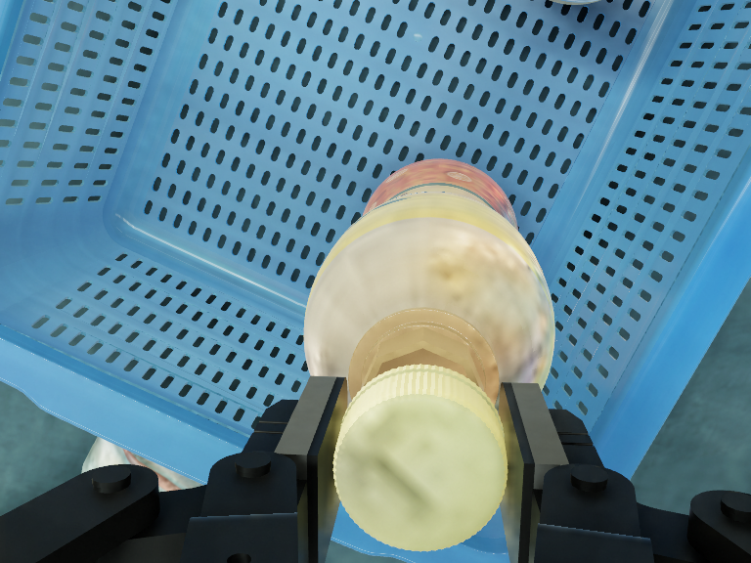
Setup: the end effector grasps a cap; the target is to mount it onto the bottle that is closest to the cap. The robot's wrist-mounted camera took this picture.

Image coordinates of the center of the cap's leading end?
(421, 442)

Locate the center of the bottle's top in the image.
(421, 402)

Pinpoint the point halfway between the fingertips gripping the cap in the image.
(421, 440)

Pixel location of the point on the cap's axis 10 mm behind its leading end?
(420, 465)

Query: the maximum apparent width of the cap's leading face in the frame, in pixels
165 px

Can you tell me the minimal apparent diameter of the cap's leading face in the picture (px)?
153 px

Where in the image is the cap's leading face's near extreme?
(426, 363)

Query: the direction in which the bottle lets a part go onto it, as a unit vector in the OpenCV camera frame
[0.08, -0.22, 0.97]

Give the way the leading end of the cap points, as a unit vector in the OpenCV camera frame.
[0.07, -0.20, 0.98]

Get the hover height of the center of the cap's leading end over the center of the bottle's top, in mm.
10.3 mm

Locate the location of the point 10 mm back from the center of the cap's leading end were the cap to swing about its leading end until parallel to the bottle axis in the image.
(420, 466)

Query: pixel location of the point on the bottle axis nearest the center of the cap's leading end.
(419, 422)

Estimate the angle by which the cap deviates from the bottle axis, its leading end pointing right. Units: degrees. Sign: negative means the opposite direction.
-1

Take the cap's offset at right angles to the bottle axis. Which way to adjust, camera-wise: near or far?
Near.

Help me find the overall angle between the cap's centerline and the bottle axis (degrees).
1°
